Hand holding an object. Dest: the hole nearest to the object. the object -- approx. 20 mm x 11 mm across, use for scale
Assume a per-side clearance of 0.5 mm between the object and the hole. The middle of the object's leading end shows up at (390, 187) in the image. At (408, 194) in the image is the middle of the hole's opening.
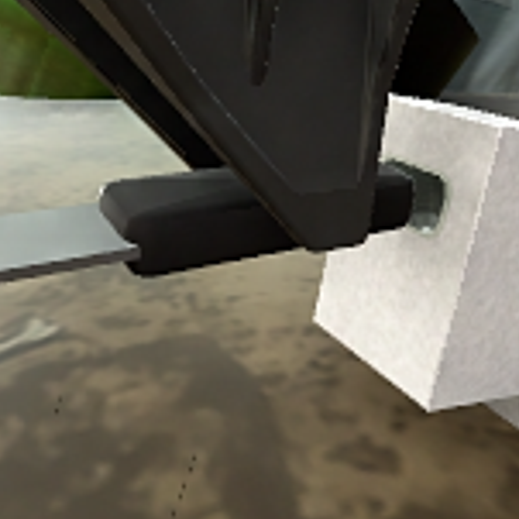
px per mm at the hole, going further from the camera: 3.2
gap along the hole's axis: 7.6 mm
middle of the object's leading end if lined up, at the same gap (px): (380, 192)
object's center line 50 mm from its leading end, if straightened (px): (149, 169)
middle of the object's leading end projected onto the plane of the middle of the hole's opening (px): (418, 189)
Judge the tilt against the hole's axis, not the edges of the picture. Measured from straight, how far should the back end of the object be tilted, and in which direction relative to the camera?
2°, toward the camera
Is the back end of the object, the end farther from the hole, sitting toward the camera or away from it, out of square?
Away from it
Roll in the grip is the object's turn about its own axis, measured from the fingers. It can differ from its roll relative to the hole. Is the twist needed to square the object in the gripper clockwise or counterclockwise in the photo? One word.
counterclockwise
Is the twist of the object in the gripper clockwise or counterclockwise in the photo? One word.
clockwise
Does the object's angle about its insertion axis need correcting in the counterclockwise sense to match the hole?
Yes.
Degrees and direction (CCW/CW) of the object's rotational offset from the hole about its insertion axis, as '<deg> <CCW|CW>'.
5 CW
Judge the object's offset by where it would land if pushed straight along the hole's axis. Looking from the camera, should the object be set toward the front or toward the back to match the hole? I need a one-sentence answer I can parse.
It should be set toward the back.
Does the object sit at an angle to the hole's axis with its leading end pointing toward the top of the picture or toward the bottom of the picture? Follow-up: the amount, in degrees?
up, 10 degrees
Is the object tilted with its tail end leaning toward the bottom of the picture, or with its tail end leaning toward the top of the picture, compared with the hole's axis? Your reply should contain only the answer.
down
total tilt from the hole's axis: 10 degrees
